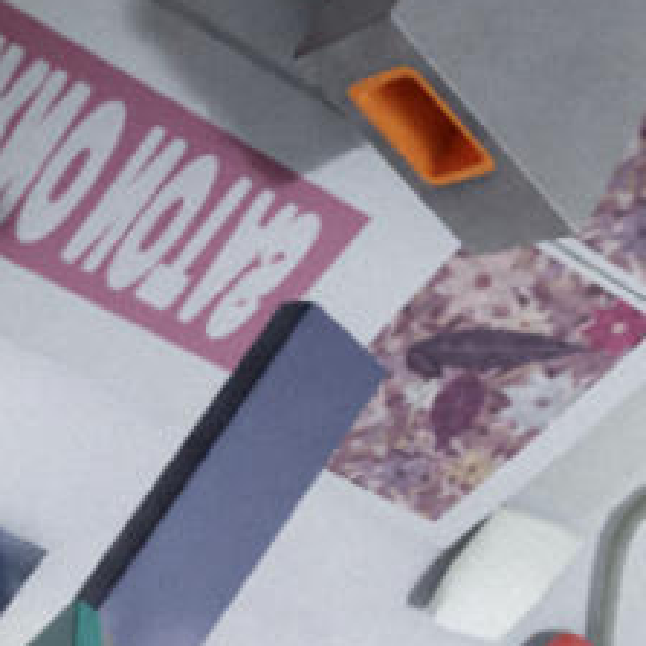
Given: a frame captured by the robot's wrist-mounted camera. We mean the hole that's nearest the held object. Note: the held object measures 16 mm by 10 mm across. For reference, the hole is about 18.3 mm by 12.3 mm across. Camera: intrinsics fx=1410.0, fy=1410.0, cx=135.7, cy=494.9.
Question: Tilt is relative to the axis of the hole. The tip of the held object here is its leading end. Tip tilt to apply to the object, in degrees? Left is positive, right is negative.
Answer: +4°

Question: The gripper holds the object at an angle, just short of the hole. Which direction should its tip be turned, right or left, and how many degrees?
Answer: Left, 4 degrees

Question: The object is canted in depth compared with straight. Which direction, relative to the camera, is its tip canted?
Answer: Toward the camera

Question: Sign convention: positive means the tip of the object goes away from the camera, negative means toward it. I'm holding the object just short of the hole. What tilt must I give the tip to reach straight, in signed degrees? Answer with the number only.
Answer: 10

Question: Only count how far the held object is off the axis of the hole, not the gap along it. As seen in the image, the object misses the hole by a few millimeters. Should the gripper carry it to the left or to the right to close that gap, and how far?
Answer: To the left, 4.5 mm

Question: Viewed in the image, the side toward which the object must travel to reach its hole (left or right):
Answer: Left

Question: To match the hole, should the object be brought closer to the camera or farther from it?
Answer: Farther

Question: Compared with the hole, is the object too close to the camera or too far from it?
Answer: Too close

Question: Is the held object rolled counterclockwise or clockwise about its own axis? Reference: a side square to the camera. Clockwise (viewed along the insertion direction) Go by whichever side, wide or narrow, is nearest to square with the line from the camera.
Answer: Clockwise
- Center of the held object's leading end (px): [336, 334]
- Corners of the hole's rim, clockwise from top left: [354, 95], [411, 73], [488, 162], [429, 178]
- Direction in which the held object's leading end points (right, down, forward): [0.57, -0.81, 0.14]
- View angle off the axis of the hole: 54°
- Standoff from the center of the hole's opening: 37.2 mm
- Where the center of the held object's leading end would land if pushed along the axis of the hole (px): [451, 136]
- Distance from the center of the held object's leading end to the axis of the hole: 4.9 mm
